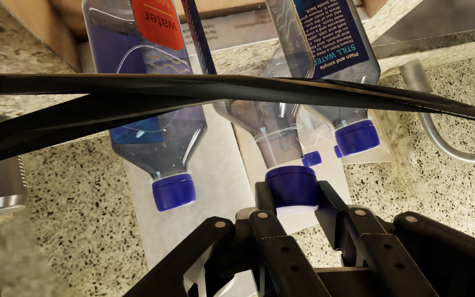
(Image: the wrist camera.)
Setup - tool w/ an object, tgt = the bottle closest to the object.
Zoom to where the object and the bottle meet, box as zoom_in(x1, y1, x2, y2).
zoom_in(230, 140, 330, 240)
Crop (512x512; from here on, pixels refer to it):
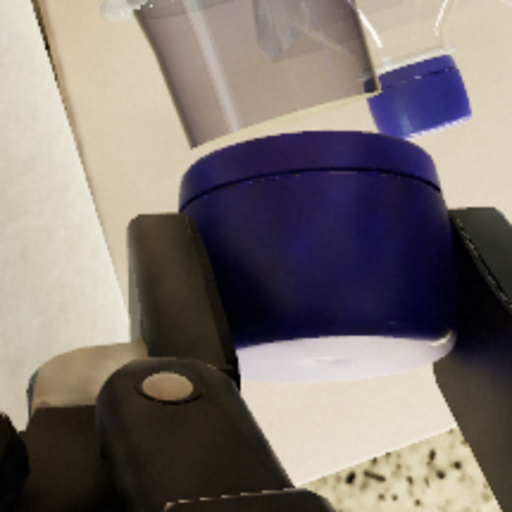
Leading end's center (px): (305, 171)
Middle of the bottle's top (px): (284, 122)
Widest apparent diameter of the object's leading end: 257 px
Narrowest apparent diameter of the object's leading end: 79 px
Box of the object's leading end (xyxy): [179, 127, 435, 208]
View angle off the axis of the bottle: 87°
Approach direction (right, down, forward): [-0.29, -0.95, 0.15]
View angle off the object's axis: 72°
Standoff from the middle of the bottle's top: 6.1 mm
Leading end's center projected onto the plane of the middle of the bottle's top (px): (288, 121)
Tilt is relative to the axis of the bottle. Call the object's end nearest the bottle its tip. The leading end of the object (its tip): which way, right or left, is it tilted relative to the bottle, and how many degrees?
Right, 12°
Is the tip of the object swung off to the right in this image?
Yes.
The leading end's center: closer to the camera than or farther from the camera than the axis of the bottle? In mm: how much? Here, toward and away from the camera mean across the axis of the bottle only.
Can't tell exactly from this view: somewhere between 18.0 mm closer and 5.0 mm farther. I'd look again from closer, or from another side.
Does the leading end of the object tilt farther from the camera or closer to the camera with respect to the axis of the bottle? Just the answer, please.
Farther
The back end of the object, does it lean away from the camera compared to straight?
No
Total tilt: 21°
